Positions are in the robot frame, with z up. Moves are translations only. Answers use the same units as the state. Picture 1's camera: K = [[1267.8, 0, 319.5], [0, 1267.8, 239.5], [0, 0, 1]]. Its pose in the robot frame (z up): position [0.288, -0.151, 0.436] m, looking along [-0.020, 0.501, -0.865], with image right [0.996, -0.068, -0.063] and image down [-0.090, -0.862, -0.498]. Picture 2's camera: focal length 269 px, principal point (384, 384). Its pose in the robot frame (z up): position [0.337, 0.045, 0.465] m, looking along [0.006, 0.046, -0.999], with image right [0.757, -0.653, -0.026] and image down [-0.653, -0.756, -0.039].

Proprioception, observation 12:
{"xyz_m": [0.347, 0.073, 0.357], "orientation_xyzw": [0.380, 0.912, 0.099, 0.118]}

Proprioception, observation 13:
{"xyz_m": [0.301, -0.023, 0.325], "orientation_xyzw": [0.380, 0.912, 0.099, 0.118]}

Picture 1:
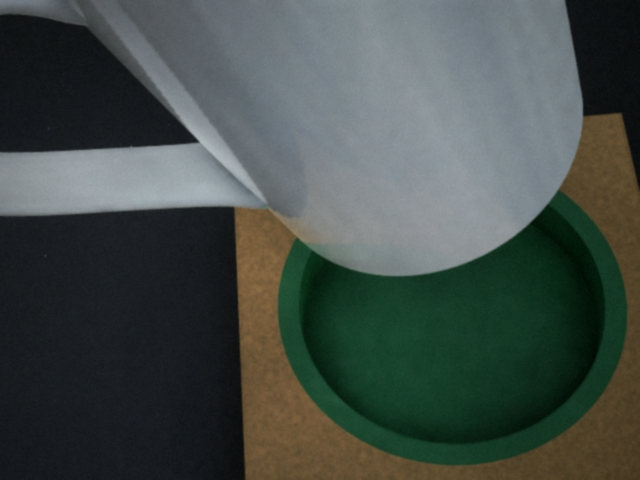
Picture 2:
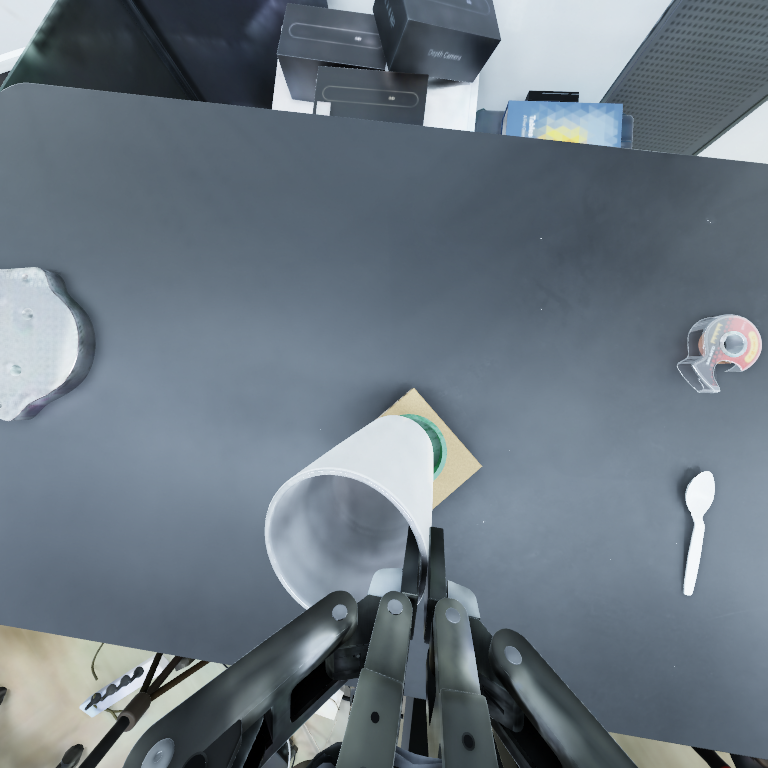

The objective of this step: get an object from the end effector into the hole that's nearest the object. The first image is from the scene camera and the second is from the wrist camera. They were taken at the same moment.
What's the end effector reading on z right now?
0.325
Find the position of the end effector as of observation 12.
[0.347, 0.073, 0.357]
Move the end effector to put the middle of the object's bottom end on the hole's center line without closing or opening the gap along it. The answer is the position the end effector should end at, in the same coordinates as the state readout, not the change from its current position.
[0.306, -0.041, 0.325]
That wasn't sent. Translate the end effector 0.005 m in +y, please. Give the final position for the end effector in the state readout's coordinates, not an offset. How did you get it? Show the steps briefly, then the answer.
Now at [0.301, -0.023, 0.325]
Move by [0.000, 0.005, 0.000]
x: 0.301 + 0.000 = 0.301
y: -0.023 + 0.005 = -0.018
z: 0.325 + 0.000 = 0.325
Final answer: [0.301, -0.018, 0.325]
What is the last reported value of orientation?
[0.380, 0.912, 0.099, 0.118]
